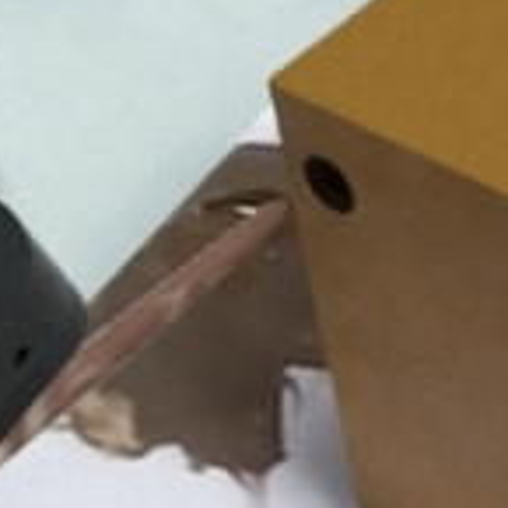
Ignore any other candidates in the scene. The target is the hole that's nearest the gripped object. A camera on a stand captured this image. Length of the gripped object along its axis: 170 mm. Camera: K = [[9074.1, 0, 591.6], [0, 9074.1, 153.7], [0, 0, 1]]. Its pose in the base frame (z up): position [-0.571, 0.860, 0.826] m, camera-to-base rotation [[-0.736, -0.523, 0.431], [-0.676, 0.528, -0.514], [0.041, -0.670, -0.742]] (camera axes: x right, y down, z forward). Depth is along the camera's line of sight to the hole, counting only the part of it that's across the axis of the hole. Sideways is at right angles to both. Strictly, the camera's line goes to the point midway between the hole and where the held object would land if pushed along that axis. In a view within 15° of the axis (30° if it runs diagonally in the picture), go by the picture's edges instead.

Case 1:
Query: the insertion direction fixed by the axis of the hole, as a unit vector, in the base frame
[0.00, -1.00, 0.00]

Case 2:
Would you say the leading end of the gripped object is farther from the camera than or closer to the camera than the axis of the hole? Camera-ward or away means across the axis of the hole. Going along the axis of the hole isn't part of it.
farther

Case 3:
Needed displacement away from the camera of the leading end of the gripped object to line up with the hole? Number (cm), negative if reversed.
-0.49

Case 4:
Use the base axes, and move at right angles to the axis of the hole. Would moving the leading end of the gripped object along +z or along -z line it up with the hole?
+z

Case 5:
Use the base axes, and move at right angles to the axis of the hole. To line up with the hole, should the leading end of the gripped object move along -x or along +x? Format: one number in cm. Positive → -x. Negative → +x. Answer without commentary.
+0.36

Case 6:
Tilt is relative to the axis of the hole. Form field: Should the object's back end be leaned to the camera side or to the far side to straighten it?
The back end should be leaned 2.9° to the camera side.

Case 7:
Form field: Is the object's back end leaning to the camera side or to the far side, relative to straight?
The back end leans 2.9° to the far side.

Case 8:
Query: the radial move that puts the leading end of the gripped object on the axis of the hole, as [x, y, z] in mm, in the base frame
[-3.6, 0.0, 3.5]
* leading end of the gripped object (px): (284, 204)
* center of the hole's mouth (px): (328, 184)
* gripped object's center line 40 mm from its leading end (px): (49, 398)
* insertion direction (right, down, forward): [0.68, -0.53, 0.51]
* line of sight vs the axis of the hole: 60.5°

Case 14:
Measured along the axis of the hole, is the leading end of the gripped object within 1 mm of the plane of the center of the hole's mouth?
no
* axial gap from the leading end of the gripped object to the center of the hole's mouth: 0.37 cm
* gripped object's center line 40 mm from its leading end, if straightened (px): (49, 385)
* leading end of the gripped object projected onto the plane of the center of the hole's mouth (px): (306, 188)
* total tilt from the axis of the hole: 3.4°
